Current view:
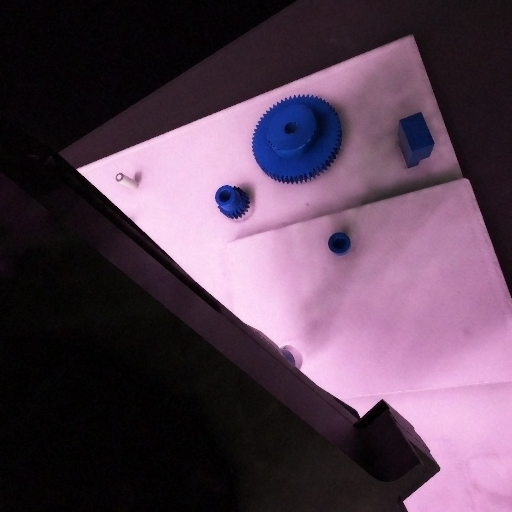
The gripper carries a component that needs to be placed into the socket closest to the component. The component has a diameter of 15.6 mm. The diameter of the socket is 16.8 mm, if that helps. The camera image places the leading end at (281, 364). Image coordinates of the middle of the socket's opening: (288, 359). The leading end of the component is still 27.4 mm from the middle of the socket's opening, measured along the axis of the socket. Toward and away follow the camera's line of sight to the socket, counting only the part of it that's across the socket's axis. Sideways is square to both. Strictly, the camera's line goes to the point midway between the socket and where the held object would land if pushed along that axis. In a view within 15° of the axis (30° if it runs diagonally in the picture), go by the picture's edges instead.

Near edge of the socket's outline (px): (300, 352)
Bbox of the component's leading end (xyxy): [268, 348, 295, 380]
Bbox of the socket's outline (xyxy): [275, 345, 302, 374]
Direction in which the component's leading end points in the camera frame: [0.47, 0.29, 0.83]
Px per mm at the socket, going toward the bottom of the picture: 1.8
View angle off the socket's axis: 16°
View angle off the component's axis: 24°
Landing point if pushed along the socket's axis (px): (293, 357)
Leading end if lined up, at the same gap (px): (276, 366)

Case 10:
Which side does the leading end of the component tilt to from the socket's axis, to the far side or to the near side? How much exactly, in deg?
Hard to tell from this view: somewhere between 19° to the near side and 15° to the far side. A closer look or another angle would help.

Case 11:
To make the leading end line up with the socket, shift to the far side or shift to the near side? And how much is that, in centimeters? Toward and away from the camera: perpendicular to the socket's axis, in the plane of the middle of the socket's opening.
Far side, 0.3 cm

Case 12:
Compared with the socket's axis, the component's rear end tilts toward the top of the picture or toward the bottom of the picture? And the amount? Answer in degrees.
Unclear from this view: probably between 20° up and 14° down. A closer look or another angle would help.
